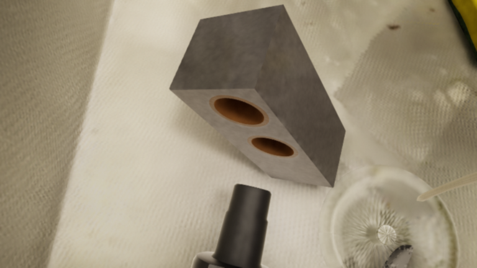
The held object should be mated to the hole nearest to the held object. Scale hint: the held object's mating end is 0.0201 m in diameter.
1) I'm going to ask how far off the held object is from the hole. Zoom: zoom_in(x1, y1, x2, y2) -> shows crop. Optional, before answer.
zoom_in(150, 68, 350, 268)
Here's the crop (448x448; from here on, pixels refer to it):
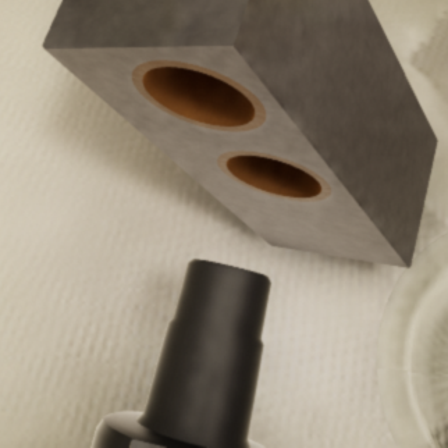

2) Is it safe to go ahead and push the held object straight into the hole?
Not yet. Tilt the held object's rear end 4 degrees left and 8 degrees to the near side, pivoting on its leading end. Move the held object 3 mm right and 8 mm to the far side. Then slide it straight in.
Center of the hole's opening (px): (273, 177)
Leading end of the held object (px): (230, 268)
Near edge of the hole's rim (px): (278, 160)
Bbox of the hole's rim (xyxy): [226, 155, 321, 197]
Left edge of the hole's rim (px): (226, 163)
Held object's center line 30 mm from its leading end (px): (196, 420)
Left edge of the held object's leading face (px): (188, 258)
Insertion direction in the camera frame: [0.30, -0.89, 0.34]
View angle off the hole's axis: 71 degrees
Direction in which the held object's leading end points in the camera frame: [0.23, -0.95, 0.21]
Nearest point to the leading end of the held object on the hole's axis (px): (242, 280)
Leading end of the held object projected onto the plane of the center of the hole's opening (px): (262, 161)
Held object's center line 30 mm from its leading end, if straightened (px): (184, 419)
